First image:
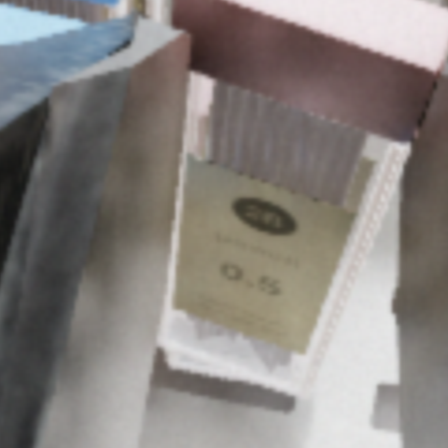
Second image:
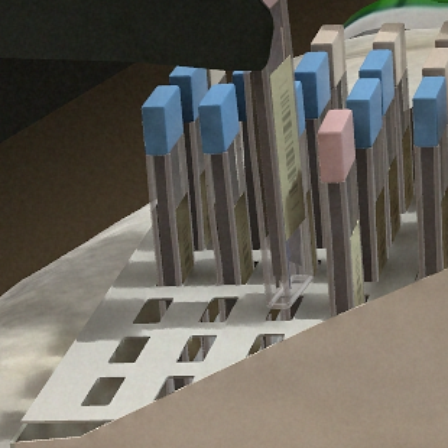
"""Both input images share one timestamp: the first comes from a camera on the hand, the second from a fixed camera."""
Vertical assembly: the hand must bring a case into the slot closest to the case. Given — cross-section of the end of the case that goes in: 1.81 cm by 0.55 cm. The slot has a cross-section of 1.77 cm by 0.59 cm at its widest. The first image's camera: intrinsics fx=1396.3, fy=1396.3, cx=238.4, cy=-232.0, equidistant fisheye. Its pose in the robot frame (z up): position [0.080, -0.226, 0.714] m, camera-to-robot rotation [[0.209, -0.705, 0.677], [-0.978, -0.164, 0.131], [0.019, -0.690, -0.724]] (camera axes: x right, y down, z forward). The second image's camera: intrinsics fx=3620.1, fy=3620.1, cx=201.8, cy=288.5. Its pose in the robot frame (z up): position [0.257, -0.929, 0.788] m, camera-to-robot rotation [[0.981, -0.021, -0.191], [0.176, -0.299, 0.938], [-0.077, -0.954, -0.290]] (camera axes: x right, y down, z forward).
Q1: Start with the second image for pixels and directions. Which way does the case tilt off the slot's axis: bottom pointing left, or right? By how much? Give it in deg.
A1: 1 degree right
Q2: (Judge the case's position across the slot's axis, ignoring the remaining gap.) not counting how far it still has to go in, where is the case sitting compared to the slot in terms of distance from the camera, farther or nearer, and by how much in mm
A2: nearer, 1.8 mm
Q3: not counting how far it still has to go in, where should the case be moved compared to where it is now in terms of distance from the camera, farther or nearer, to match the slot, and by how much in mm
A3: farther, 1.8 mm
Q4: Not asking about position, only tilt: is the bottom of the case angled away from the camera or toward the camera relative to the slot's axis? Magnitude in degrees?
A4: 3 degrees away
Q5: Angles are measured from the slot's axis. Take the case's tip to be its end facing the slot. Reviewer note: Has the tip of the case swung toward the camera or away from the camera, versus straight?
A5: The tip has swung 3° away from the camera.
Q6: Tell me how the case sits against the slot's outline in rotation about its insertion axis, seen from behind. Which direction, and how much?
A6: Clockwise, 8 degrees
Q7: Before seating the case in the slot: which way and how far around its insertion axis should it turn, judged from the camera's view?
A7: counterclockwise 8°
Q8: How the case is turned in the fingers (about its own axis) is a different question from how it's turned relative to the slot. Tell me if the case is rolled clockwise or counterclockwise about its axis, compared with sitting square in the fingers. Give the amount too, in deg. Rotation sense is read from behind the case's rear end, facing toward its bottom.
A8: 15 degrees clockwise
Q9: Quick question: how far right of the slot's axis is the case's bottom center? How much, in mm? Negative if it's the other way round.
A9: 1.6
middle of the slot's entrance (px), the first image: (219, 375)
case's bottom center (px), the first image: (237, 352)
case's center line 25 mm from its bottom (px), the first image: (256, 271)
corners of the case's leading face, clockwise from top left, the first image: (169, 303), (322, 359), (306, 402), (151, 345)
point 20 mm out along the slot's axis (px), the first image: (221, 312)
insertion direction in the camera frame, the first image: [-0.02, 0.69, 0.72]
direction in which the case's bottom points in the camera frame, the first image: [-0.07, 0.67, 0.74]
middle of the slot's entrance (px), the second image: (284, 308)
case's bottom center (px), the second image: (291, 294)
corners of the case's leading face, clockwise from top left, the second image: (291, 278), (315, 279), (291, 309), (265, 309)
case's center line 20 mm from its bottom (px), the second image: (282, 203)
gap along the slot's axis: 3.6 mm
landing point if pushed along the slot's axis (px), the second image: (292, 310)
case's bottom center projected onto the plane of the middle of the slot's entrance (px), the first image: (236, 363)
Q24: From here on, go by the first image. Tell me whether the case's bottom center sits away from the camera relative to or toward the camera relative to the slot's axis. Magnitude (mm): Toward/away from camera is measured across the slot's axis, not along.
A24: 1.6 mm away
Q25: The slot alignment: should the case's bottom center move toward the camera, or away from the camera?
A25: toward
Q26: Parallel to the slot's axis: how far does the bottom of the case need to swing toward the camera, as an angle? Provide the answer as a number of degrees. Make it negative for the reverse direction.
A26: 1
